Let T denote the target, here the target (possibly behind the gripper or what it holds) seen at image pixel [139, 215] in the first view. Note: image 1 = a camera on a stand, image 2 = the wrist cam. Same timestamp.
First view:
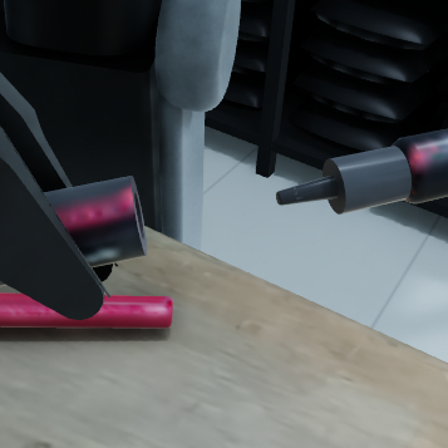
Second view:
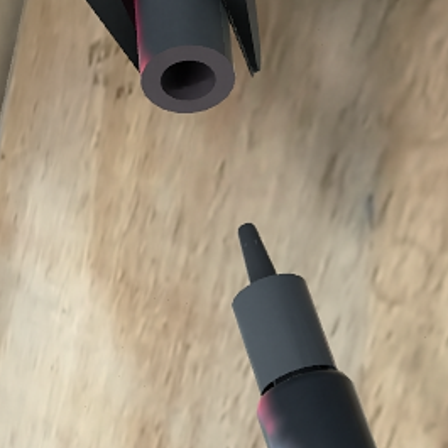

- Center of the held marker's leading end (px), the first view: x=277, y=198
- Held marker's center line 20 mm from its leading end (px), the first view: x=366, y=179
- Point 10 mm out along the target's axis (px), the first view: x=192, y=205
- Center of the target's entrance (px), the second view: x=188, y=81
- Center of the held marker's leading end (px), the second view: x=245, y=227
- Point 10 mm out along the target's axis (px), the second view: x=193, y=132
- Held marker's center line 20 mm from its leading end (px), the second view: x=284, y=339
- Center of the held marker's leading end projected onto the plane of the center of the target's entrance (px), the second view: x=229, y=84
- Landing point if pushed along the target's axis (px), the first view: x=144, y=225
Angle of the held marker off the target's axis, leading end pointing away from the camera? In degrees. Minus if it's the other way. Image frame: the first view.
-11
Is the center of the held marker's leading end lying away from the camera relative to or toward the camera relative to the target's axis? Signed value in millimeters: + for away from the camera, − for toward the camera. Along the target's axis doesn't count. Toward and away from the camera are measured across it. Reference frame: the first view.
7
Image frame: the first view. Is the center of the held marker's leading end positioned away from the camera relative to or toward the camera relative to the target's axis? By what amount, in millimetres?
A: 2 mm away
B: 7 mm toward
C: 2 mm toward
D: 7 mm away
D
